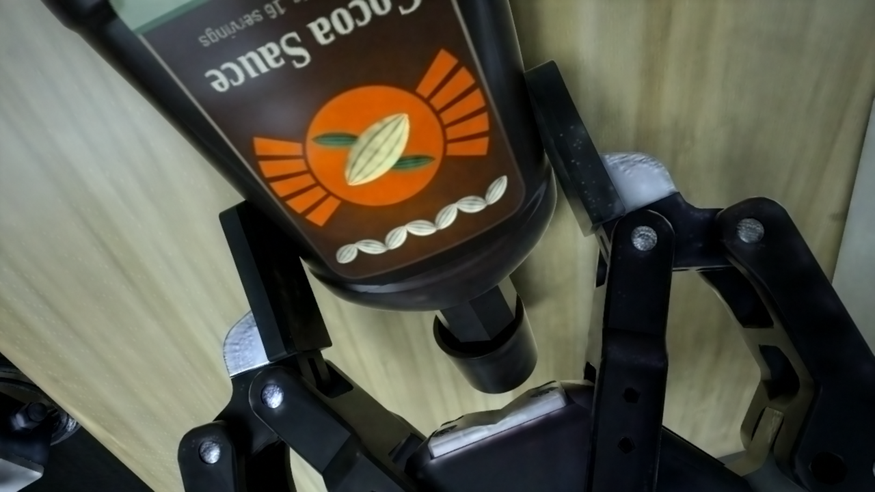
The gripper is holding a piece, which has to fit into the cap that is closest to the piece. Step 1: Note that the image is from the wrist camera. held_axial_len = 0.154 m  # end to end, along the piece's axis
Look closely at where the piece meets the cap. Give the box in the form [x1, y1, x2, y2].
[260, 140, 600, 480]
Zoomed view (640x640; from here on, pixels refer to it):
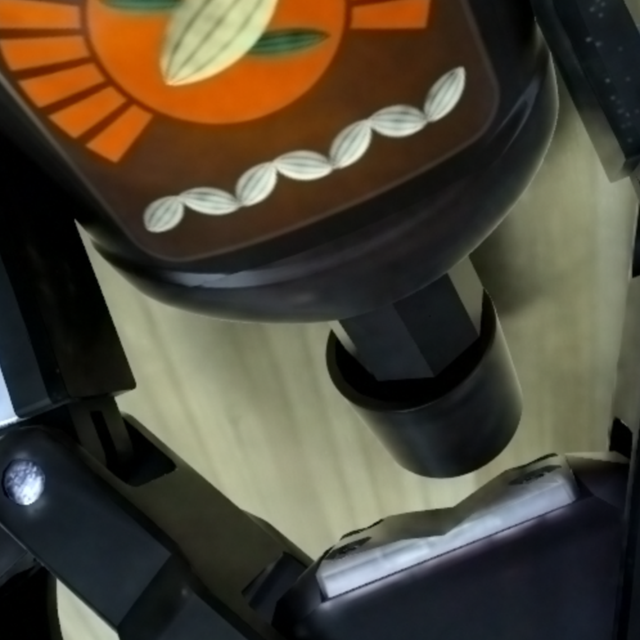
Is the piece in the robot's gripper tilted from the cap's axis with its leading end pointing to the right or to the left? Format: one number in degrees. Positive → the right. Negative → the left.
+1
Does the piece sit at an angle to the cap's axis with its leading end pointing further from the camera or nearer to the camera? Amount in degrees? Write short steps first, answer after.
If it were straight, the piece would be seen about 42° from end-on
It's seen about 39° from end-on
Its rear end leans 42 - 39 = 3° nearer to the camera, so its leading end points further from the camera
Answer: further, 3°
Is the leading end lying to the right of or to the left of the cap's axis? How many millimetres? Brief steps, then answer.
Leading end at [413, 317], cap at [408, 333]
Gap along the axis ≈ 3.2 mm
Pushed straight in, it lands at [419, 328]
Its miss has a component of 12.1 px to the right
Scale that way ≈ 5.71 px/mm
Offset = 12.1 / 5.71 = 2.1 mm
Answer: right, 2.1 mm
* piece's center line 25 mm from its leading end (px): [362, 229]
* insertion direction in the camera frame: [0.36, 0.67, 0.65]
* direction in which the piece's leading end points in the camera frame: [0.37, 0.63, 0.68]
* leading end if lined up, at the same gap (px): [402, 322]
